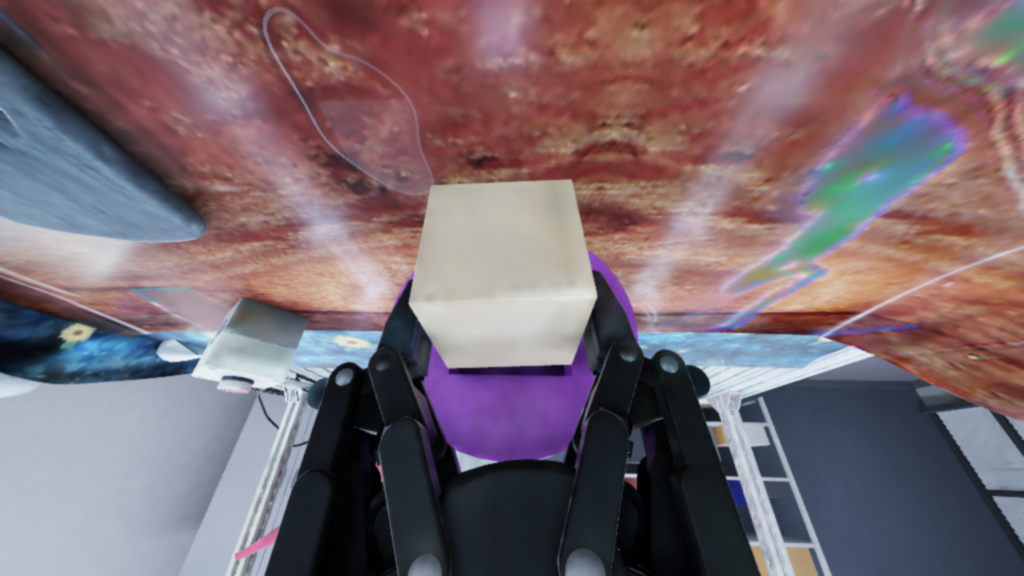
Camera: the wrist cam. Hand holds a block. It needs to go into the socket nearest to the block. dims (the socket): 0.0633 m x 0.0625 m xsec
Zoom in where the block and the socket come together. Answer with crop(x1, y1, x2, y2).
crop(380, 140, 610, 370)
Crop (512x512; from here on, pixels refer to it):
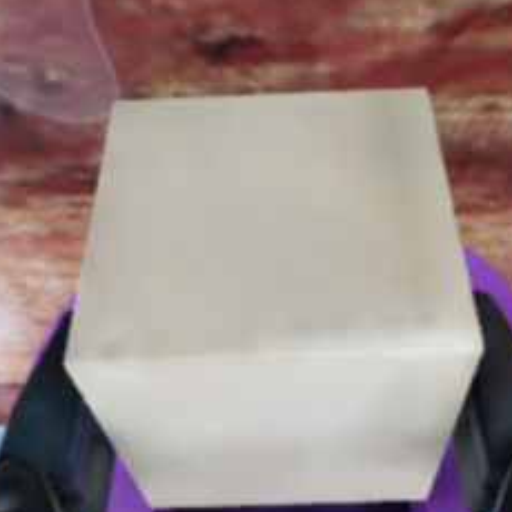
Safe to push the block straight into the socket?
No. Swing the block's back end 3.2 deg toward the viewer, pivoting on its leading end. Turn it 2.6 deg clockwise, as seen from its back end. Shift the block 1.3 mm to the right. Then guide it straight in.
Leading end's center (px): [285, 385]
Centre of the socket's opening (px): [291, 398]
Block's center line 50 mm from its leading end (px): [274, 246]
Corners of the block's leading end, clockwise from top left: [170, 291], [397, 283], [427, 500], [149, 510]
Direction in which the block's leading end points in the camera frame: [0.03, 0.56, 0.83]
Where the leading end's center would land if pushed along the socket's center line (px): [286, 401]
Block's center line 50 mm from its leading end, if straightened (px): [275, 259]
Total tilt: 3.2 deg
